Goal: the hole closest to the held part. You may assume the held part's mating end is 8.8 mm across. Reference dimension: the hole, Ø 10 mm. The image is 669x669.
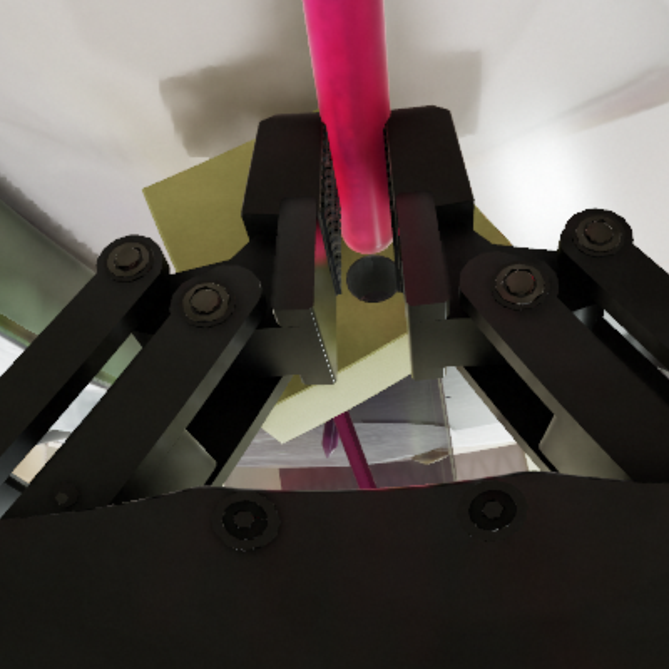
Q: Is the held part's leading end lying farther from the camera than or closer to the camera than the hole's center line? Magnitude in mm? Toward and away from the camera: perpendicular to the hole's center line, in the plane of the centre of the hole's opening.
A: 4 mm closer
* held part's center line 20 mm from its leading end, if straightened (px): [360, 168]
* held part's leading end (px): [369, 237]
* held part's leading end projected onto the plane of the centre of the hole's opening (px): [377, 295]
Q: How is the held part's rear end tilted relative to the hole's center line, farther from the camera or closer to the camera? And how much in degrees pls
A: 5 degrees farther
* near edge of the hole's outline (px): [376, 300]
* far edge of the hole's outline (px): [370, 256]
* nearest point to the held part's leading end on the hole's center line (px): [365, 217]
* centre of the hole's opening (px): [373, 278]
